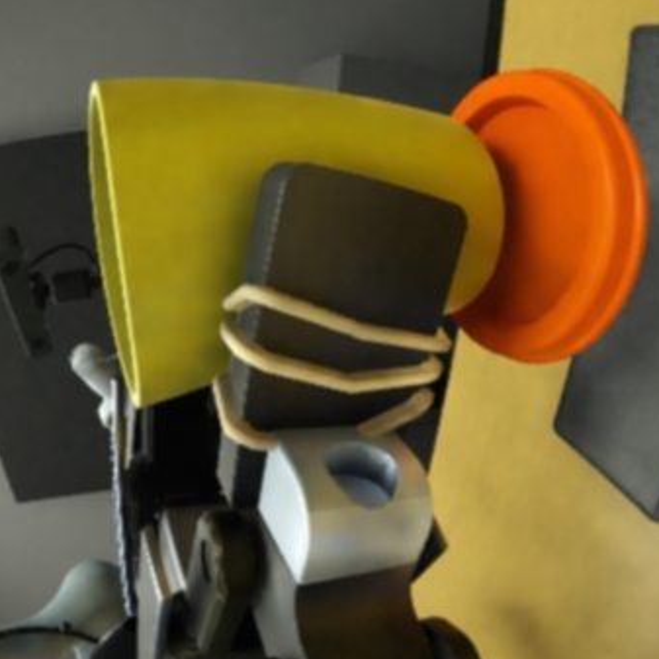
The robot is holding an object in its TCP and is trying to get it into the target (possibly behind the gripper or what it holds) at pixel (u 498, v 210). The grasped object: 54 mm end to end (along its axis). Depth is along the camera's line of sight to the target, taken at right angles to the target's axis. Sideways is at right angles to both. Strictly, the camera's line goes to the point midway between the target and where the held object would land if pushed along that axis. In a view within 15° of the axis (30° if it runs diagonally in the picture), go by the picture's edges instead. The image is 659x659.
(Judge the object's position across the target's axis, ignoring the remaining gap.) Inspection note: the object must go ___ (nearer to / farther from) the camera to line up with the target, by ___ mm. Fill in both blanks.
Nearer to, 10.6 mm
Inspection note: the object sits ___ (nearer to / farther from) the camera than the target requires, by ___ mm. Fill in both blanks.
Farther from, 10.6 mm
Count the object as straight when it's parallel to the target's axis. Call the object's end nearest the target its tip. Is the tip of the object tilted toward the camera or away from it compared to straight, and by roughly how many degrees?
Away from the camera, 9°
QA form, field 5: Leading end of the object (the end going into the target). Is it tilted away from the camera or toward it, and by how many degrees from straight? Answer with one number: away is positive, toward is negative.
9°
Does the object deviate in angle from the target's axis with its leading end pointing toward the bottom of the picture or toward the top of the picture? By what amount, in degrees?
3° up
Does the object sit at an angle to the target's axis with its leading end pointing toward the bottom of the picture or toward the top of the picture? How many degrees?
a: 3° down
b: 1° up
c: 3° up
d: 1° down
c
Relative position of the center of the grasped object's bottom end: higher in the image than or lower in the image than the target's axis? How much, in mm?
1.8 mm lower
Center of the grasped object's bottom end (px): (430, 214)
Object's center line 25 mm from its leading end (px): (300, 218)
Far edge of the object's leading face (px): (374, 210)
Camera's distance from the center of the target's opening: 8.6 cm
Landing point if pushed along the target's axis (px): (462, 216)
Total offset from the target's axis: 10.7 mm
